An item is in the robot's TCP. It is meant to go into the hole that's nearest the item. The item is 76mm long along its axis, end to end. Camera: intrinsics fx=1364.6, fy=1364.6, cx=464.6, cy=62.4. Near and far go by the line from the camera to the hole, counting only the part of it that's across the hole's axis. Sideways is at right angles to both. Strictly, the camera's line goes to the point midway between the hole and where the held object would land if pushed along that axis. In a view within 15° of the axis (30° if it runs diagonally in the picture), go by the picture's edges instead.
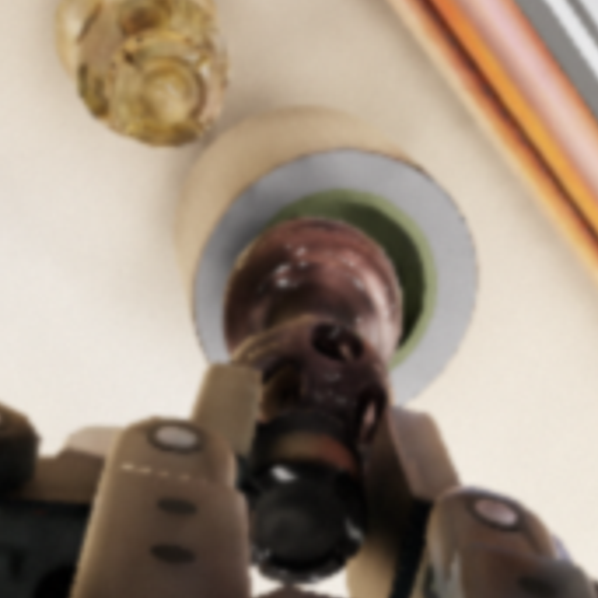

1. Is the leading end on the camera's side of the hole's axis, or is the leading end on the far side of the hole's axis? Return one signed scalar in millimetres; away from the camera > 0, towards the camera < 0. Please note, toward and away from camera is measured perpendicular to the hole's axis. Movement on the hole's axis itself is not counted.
-2.9
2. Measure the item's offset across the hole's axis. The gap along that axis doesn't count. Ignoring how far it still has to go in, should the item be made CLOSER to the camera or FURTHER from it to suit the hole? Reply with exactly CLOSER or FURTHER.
FURTHER
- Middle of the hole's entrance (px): (339, 291)
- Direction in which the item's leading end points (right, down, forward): [-0.10, -0.15, 0.98]
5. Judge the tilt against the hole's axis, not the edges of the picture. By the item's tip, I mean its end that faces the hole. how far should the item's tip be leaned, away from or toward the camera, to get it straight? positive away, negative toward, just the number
-6°
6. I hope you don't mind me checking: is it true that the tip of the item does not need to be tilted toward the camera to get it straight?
No
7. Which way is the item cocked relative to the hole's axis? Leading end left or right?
Right
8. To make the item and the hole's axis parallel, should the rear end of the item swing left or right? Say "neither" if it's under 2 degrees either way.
Right
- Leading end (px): (314, 302)
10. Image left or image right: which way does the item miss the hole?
Image left
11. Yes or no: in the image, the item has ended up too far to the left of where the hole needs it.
Yes
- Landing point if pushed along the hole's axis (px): (308, 292)
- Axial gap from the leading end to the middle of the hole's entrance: 5.7 mm
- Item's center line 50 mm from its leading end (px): (309, 419)
